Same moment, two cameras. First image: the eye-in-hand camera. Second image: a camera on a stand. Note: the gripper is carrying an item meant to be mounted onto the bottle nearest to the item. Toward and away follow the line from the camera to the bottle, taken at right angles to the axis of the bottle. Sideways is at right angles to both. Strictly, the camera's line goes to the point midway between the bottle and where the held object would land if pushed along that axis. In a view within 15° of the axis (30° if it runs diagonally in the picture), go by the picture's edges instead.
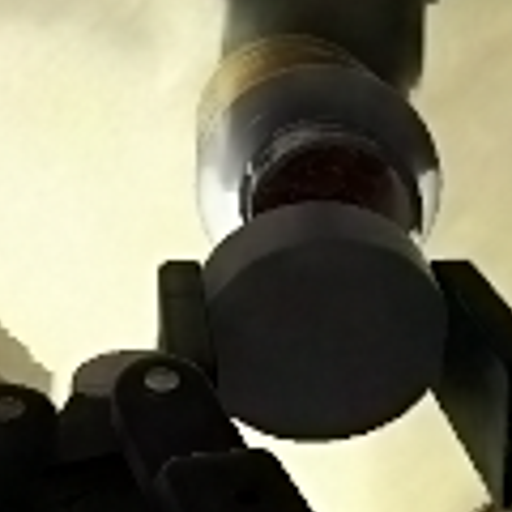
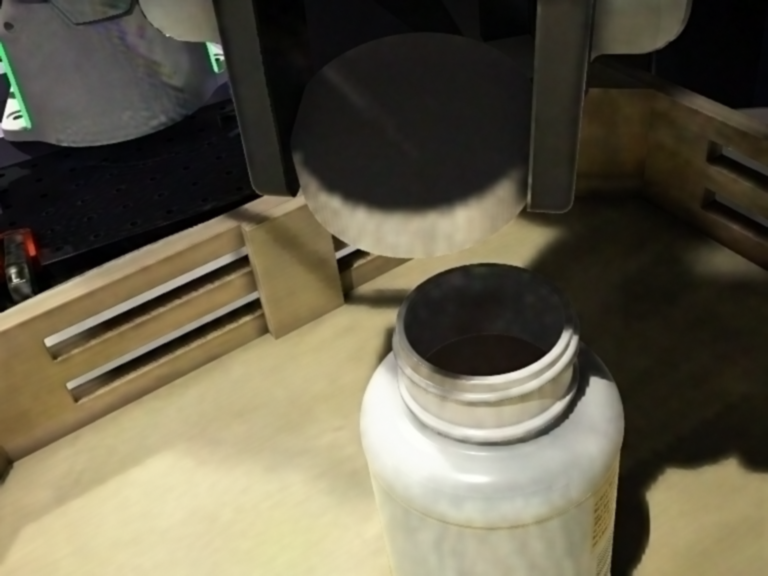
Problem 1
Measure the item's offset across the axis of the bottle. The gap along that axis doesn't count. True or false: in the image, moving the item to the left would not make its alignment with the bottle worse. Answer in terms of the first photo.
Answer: False

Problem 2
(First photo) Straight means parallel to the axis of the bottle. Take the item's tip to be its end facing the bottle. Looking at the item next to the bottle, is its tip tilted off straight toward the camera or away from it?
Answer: Its tip is tilted off toward the camera.
